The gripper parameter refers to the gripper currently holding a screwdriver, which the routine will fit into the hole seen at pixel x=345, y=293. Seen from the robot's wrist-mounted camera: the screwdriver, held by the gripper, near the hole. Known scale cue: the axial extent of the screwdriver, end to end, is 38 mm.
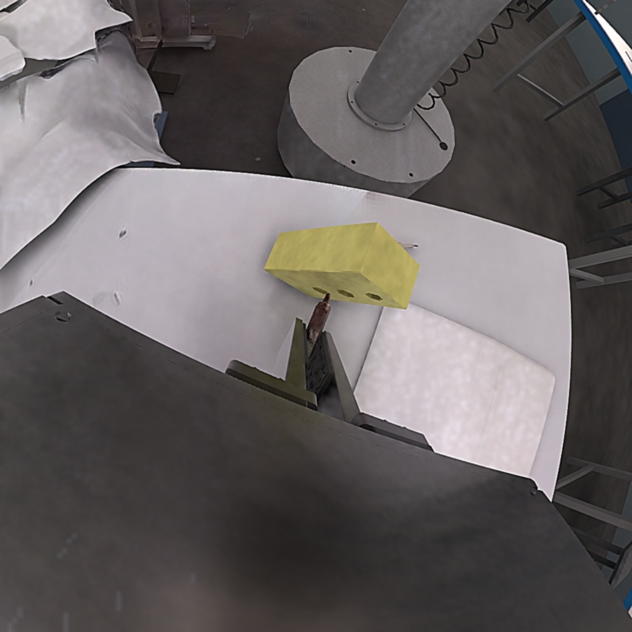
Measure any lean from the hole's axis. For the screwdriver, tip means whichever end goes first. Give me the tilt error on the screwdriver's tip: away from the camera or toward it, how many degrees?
Away from the camera, 7°
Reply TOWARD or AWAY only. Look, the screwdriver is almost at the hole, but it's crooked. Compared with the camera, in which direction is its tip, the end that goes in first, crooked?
AWAY
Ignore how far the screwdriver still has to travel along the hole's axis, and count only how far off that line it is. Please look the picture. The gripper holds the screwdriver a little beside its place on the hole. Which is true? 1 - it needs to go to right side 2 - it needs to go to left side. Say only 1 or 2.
1
